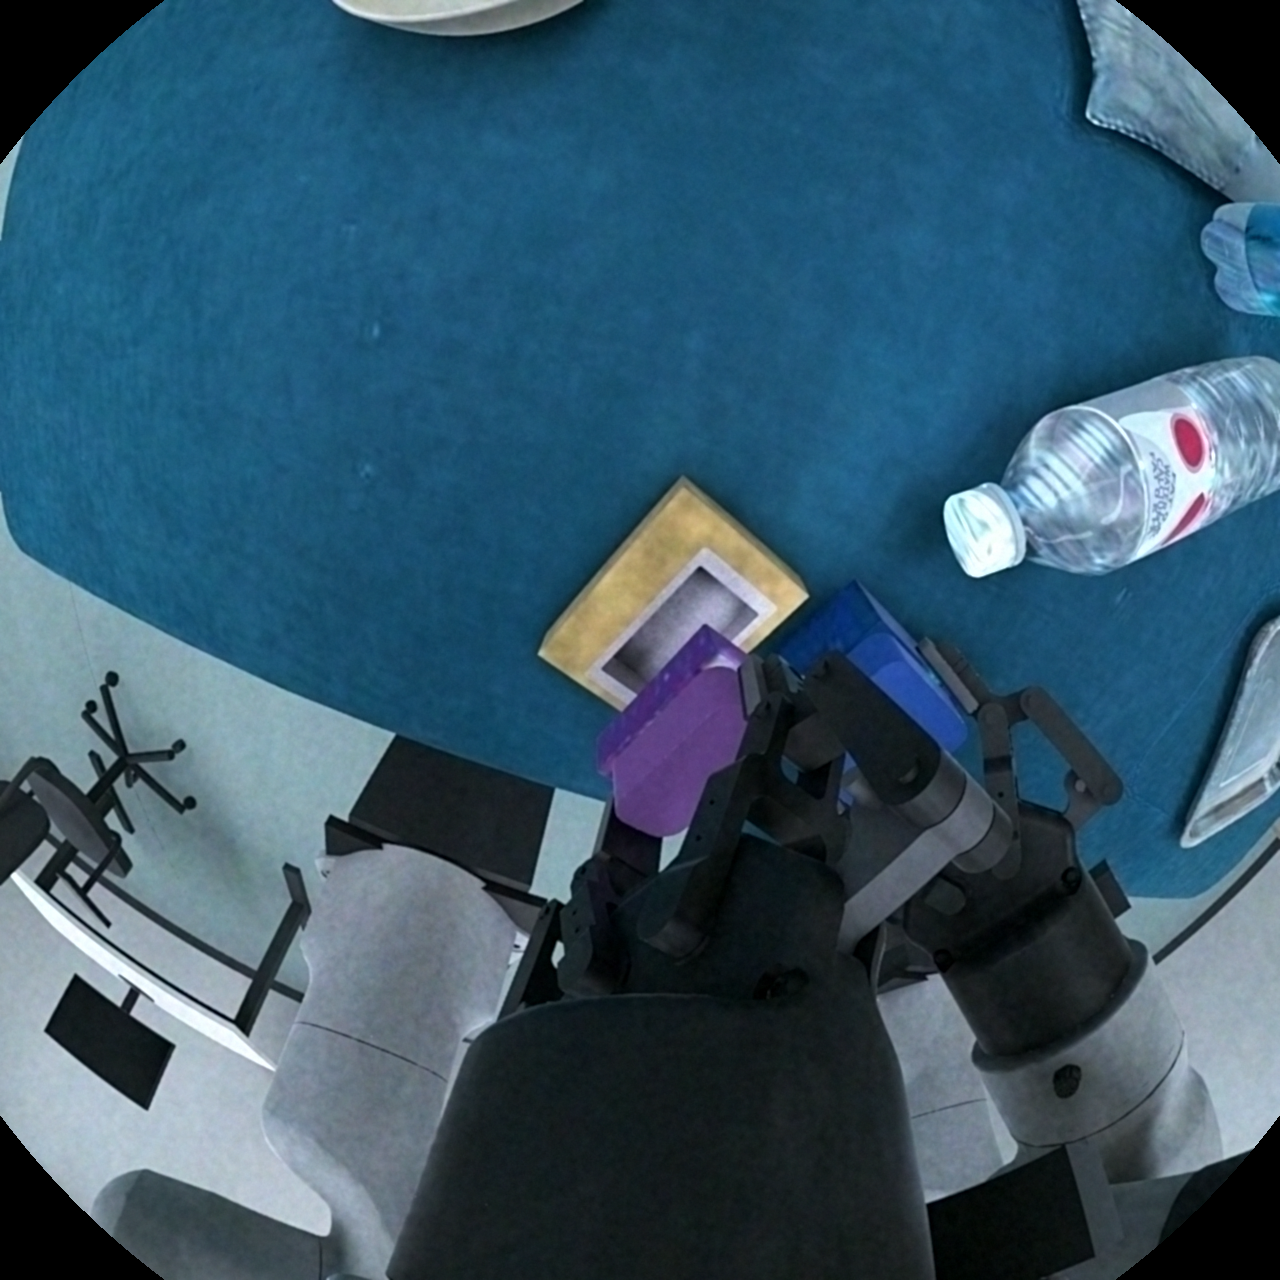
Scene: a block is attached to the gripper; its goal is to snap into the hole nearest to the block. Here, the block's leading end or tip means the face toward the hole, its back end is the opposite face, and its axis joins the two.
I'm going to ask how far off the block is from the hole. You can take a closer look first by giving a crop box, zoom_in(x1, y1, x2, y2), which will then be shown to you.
zoom_in(490, 400, 890, 800)
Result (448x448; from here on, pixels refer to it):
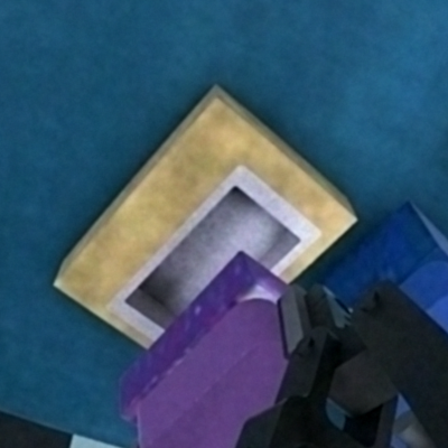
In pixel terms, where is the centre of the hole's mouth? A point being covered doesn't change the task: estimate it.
(210, 271)
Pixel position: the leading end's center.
(212, 341)
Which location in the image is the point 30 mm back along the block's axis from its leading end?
(226, 401)
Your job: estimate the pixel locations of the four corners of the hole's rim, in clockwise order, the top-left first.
(235, 184), (302, 240), (188, 346), (123, 301)
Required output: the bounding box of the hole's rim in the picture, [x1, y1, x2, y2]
[123, 184, 302, 346]
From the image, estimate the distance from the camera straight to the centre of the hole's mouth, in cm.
22.4 cm
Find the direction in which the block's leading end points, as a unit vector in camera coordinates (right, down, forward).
[-0.08, -0.48, 0.87]
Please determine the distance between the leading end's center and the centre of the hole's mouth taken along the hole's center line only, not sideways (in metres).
0.0309 m
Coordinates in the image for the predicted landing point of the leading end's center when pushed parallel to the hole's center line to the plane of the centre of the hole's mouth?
(212, 291)
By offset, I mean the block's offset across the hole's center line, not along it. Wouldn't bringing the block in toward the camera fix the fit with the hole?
Yes
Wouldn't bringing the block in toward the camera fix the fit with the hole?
Yes
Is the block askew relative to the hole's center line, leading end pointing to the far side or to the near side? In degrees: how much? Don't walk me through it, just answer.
Far side, 1 deg
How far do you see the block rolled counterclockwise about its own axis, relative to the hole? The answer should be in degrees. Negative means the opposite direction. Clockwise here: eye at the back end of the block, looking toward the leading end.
0
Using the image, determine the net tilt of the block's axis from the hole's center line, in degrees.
8 deg
